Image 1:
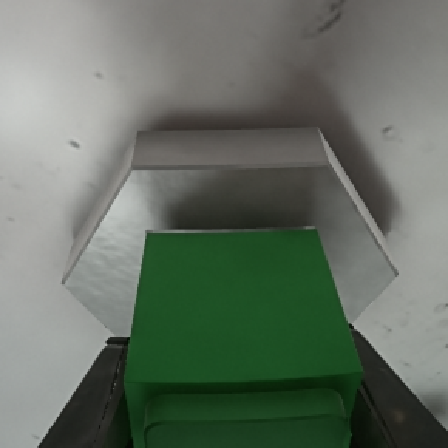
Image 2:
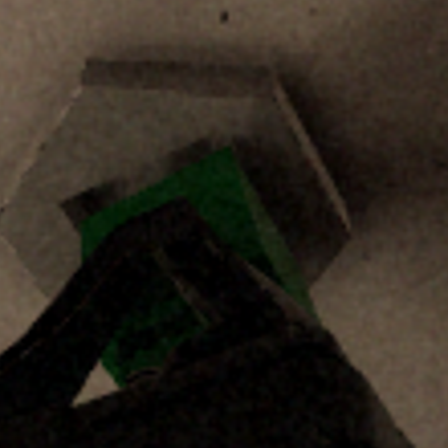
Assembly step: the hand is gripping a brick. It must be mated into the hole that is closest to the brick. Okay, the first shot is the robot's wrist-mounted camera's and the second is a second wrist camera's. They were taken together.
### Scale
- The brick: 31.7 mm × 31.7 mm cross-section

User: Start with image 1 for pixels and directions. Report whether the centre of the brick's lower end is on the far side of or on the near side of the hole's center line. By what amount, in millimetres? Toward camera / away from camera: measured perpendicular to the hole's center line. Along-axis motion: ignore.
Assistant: 4.6 mm to the near side

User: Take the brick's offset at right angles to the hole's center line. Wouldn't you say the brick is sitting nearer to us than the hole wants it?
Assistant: Yes

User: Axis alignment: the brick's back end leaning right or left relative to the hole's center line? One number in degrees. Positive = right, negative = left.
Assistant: +1

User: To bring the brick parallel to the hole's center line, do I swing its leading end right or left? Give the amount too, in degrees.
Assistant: 1° right

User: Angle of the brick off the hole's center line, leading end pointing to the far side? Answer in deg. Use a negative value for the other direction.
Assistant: +7

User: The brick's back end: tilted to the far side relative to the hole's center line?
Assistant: No

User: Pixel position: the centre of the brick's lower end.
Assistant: [232, 297]

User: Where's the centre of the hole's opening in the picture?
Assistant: [231, 288]

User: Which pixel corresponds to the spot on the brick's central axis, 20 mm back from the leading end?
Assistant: [237, 368]

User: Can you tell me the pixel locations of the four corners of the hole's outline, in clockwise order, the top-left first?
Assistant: [145, 229], [315, 225], [304, 333], [157, 337]

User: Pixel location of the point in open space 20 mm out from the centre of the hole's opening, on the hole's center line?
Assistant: [234, 361]

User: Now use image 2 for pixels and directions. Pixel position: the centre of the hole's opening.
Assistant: [171, 234]

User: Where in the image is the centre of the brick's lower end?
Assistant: [192, 246]

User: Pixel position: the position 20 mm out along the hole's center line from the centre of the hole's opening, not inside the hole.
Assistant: [169, 294]

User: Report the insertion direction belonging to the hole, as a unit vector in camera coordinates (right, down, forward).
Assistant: [-0.07, -0.35, 0.93]

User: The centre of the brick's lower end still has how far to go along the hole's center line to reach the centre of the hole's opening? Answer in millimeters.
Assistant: 7.4 mm

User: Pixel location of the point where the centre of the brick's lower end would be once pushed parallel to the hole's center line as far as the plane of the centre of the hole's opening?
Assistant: [192, 225]

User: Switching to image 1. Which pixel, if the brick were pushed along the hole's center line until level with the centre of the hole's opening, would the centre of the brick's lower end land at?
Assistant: [231, 272]

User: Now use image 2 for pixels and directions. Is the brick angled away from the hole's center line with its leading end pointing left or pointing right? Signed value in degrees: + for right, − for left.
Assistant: -7

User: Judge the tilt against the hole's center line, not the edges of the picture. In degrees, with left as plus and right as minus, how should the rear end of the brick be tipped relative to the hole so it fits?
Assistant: +7°
